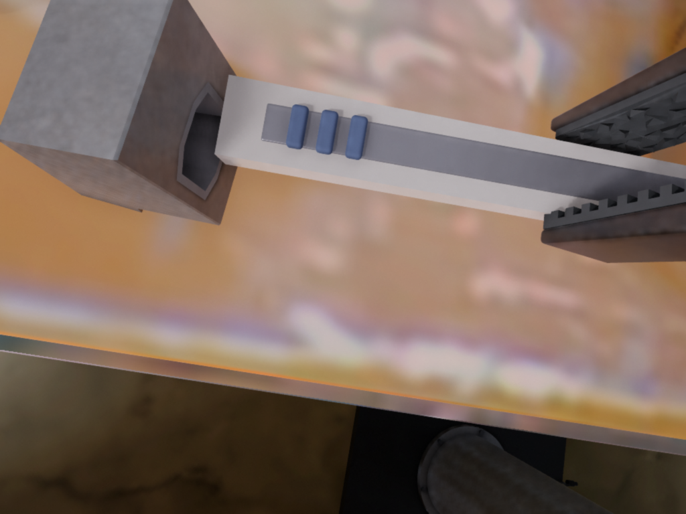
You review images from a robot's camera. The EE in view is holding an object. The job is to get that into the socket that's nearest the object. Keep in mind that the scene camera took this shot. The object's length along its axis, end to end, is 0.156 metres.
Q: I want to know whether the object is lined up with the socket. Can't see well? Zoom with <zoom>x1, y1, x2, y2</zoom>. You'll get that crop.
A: <zoom>100, 10, 480, 390</zoom>
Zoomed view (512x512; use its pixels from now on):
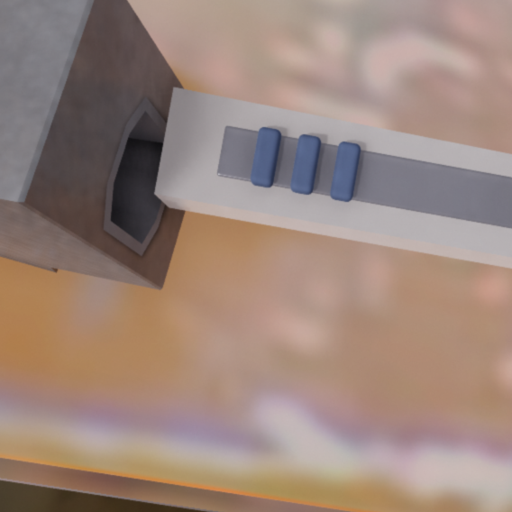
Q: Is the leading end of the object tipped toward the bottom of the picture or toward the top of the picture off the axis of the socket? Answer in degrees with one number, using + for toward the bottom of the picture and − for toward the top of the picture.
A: -1
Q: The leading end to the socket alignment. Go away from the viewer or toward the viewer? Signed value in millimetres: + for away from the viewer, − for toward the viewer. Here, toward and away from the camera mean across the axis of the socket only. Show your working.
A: Leading end at (171, 150), socket at (143, 179)
Gap along the axis ≈ 4.0 mm
Pushed straight in, it lands at (151, 147)
Its miss has a component of 5.3 px away from the viewer
Scale that way ≈ 2.95 px/mm
Offset = 5.3 / 2.95 = 1.8 mm
=> -1.8
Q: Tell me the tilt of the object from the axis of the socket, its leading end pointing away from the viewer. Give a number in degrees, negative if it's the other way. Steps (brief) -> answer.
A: If it were straight, the object would be seen about 61° from end-on
It's seen about 74° from end-on
Its rear end leans 74 - 61 = 13° away from the viewer, so its leading end points toward the viewer
=> -13
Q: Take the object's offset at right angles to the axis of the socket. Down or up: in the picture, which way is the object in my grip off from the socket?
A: up
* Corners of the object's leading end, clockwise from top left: (173, 86), (186, 110), (168, 207), (154, 193)
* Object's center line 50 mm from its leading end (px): (439, 198)
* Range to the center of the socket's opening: 11.2 cm
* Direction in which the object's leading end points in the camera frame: [-0.99, -0.17, -0.02]
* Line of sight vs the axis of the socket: 59°
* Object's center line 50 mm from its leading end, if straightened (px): (445, 192)
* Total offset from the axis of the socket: 6.3 mm
